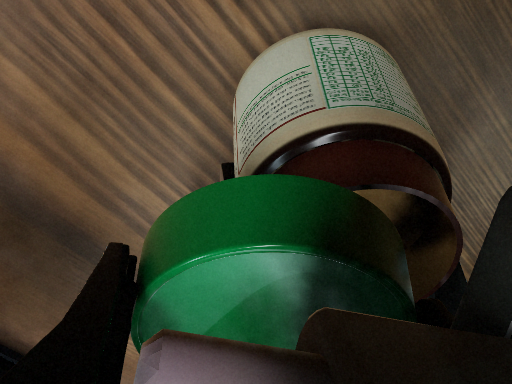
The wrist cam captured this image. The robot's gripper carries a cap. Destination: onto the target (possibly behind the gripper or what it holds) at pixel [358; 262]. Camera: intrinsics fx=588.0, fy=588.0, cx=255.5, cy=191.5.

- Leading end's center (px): (272, 271)
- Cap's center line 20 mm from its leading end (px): (272, 338)
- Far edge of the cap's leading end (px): (291, 342)
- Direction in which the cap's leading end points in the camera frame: [0.02, -0.69, 0.73]
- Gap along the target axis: 9.7 mm
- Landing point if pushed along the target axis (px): (269, 243)

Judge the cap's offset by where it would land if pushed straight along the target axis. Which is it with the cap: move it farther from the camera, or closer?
Move it farther from the camera, 14.0 mm.

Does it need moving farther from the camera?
Yes.

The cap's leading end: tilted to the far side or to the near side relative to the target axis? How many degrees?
0 deg

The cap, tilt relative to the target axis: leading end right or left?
Right

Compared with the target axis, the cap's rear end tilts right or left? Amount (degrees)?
Left, 5 deg
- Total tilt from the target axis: 5 deg
